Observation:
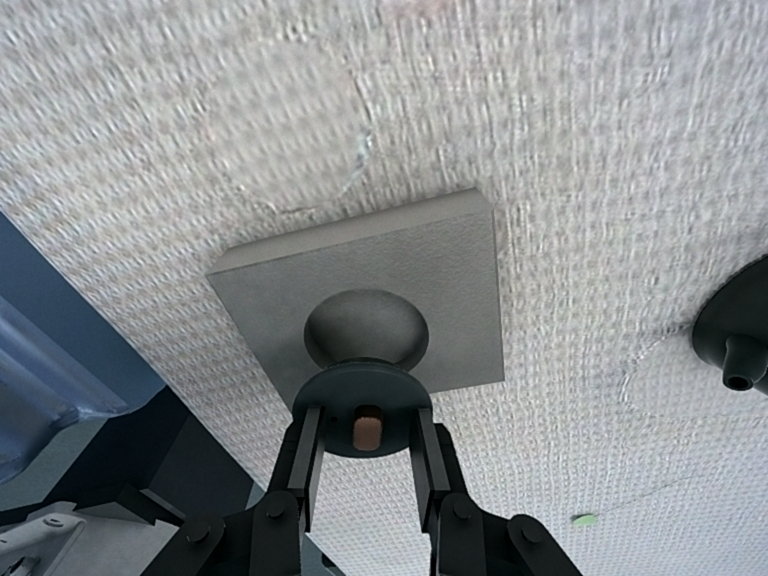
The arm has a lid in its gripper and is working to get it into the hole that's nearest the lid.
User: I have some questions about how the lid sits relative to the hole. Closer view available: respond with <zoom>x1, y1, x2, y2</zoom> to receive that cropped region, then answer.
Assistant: <zoom>260, 230, 470, 440</zoom>
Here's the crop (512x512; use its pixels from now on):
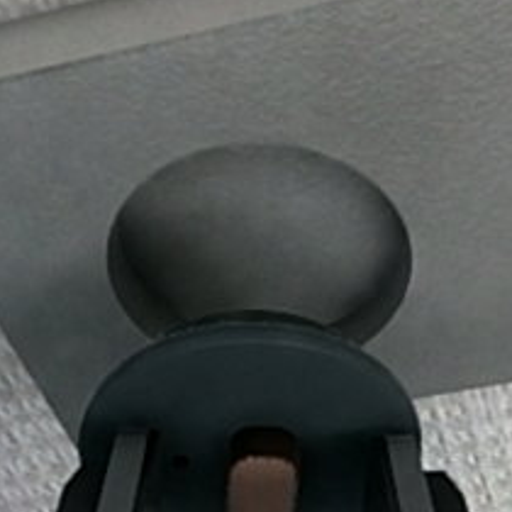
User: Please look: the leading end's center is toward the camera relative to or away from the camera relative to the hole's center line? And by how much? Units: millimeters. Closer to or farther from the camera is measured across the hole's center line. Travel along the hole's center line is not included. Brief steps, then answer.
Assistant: Leading end at [253, 403], hole at [259, 270]
Gap along the axis ≈ 24.0 mm
Pushed straight in, it lands at [257, 312]
Its miss has a component of 42.8 px away from the camera
Scale that way ≈ 3.52 px/mm
Offset = 42.8 / 3.52 = 12.2 mm
Answer: away, 12.2 mm
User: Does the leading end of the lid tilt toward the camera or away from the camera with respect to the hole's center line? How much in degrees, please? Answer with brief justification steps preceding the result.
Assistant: If it were straight, the lid would be seen about 51° from end-on
It's seen about 50° from end-on
Its back end leans 51 - 50 = 1° toward the camera, so its leading end points away from the camera
Answer: away, 1°
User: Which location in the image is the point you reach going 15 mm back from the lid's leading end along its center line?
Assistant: [251, 472]
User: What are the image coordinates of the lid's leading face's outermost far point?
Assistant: [249, 483]
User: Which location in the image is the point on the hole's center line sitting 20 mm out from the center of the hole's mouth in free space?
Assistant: [256, 342]
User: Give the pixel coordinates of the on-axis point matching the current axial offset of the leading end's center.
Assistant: [255, 358]
